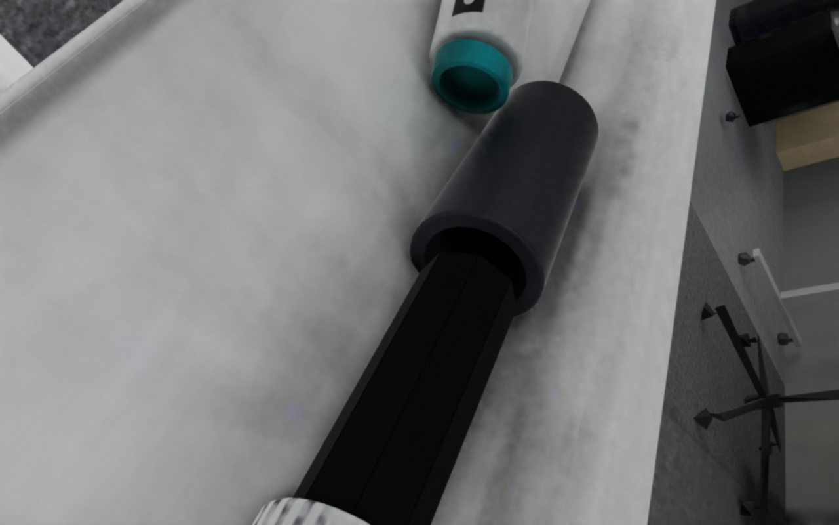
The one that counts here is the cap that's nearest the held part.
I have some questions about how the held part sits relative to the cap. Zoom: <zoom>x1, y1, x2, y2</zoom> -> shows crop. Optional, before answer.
<zoom>240, 55, 710, 525</zoom>
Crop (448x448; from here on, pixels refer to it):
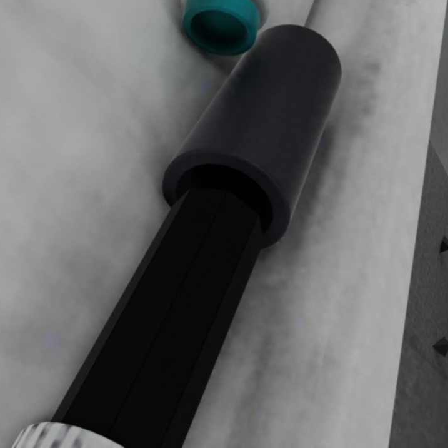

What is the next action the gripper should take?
Move the held part 0.16 cm away from the viewer. Then push it straight in.
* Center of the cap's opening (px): (224,203)
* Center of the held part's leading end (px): (217,224)
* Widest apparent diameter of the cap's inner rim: 102 px
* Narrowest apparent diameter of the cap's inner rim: 71 px
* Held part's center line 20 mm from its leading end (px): (164,333)
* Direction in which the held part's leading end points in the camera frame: [0.37, -0.63, 0.68]
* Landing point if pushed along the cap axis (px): (230,198)
